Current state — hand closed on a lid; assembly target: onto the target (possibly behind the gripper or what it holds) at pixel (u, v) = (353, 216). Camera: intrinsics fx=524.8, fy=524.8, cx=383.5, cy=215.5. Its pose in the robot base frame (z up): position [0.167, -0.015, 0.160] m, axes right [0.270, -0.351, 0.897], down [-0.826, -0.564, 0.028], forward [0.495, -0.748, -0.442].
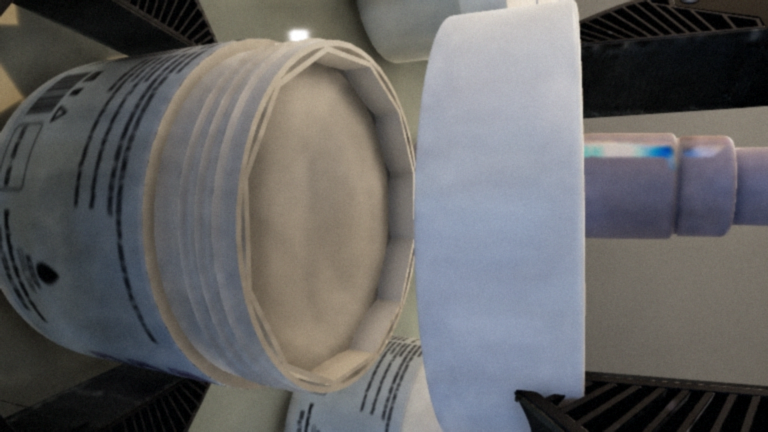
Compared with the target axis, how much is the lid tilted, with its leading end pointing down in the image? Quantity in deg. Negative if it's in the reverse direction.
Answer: 2
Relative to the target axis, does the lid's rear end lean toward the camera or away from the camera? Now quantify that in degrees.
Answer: away, 7°
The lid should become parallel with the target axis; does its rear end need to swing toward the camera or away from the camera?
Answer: toward
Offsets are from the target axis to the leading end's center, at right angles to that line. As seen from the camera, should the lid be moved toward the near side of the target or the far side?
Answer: near
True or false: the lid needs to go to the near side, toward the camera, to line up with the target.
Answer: True
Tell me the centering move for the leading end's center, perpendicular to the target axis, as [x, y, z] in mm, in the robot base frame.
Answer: [0.5, 2.0, 0.0]
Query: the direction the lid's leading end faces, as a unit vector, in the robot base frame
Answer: [-0.10, 0.09, -0.99]
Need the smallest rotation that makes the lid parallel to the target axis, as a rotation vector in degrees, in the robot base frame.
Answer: [-5, -6, 0]
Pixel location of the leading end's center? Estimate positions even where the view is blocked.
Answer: (466, 226)
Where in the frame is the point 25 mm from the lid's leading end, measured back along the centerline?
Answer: (571, 226)
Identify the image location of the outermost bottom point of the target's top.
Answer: (347, 387)
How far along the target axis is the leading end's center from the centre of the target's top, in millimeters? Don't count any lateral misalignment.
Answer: 32 mm
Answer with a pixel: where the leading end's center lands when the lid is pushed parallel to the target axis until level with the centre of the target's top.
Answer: (355, 222)
